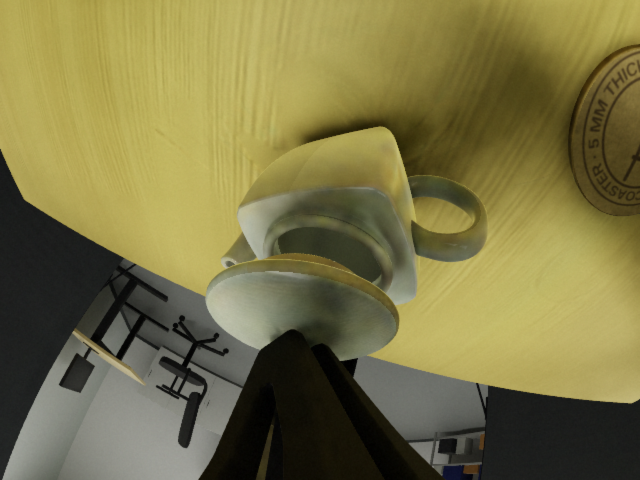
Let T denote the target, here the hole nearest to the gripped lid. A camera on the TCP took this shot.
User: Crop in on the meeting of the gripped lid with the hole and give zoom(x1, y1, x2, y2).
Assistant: zoom(170, 110, 430, 370)
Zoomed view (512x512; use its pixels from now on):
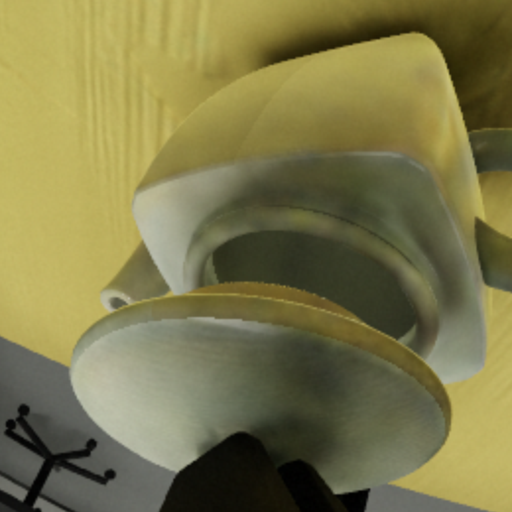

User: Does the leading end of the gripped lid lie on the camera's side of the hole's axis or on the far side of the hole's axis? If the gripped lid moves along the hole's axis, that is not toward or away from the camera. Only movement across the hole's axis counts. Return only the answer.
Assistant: camera's side

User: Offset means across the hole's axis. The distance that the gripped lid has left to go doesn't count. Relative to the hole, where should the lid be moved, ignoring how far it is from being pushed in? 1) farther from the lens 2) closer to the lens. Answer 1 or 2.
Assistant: 1

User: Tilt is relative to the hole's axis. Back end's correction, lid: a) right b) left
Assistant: b

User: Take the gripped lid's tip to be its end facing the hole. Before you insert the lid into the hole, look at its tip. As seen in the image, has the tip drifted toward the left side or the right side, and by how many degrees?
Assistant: The left side, 9 degrees
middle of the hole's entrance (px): [303, 318]
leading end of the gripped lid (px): [267, 356]
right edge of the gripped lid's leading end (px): [379, 379]
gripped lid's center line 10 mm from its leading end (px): [257, 413]
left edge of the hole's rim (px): [196, 279]
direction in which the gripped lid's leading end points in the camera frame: [0.11, -0.73, 0.67]
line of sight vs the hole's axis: 53 deg
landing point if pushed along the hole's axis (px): [292, 288]
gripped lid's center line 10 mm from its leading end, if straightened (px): [246, 410]
